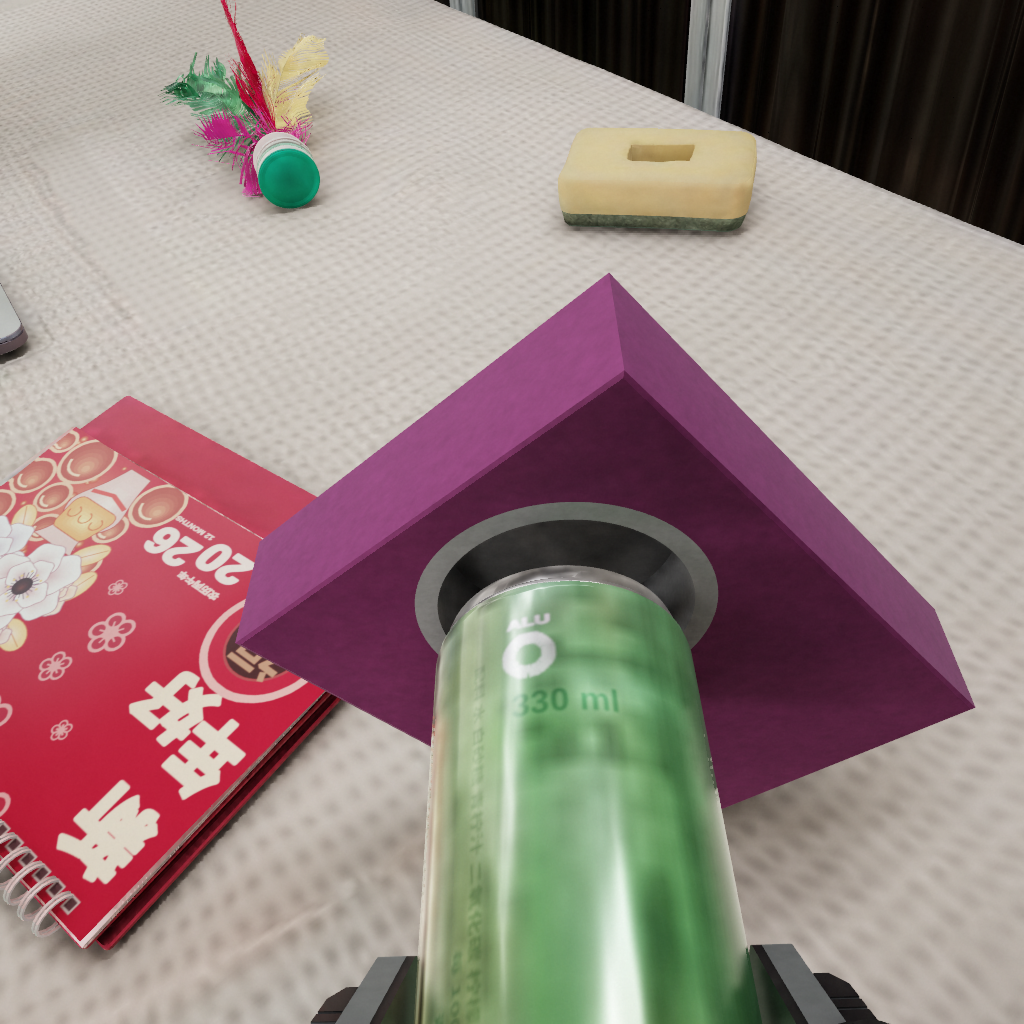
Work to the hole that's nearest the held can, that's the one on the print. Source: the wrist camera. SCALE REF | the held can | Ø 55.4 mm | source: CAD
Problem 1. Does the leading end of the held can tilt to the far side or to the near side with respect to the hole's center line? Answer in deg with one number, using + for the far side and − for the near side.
+2.9
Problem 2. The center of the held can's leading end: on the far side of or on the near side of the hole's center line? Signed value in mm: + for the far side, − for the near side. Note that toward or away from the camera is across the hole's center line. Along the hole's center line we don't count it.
+3.8
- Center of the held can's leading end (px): (561, 642)
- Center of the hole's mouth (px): (566, 609)
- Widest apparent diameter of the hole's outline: 258 px
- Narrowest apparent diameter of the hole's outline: 162 px
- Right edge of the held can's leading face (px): (676, 635)
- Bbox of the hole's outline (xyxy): [437, 519, 694, 683]
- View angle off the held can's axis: 50.1 degrees
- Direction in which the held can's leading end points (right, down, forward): [-0.01, -0.67, 0.74]
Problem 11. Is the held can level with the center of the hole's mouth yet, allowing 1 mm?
No
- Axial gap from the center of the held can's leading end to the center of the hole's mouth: 6.2 mm
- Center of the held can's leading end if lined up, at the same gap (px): (567, 631)
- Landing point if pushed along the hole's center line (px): (560, 620)
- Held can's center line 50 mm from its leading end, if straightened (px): (574, 858)
